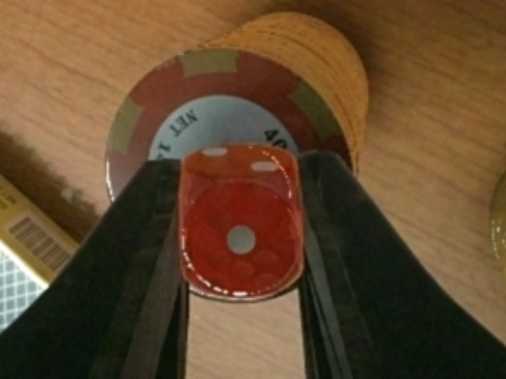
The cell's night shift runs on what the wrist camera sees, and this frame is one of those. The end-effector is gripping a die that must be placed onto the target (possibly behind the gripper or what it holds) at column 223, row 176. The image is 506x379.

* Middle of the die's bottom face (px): (240, 193)
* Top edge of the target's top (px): (223, 47)
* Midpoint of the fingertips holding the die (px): (240, 190)
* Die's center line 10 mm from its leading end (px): (240, 221)
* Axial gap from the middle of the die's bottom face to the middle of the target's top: 2 mm
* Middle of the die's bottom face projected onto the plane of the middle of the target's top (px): (243, 189)
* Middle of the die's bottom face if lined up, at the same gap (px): (220, 180)
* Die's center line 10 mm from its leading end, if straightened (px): (224, 218)
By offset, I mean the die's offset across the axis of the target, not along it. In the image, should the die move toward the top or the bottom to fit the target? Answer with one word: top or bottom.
top
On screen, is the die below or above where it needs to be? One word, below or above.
below
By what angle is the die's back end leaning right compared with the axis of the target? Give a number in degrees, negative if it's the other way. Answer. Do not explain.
13.1
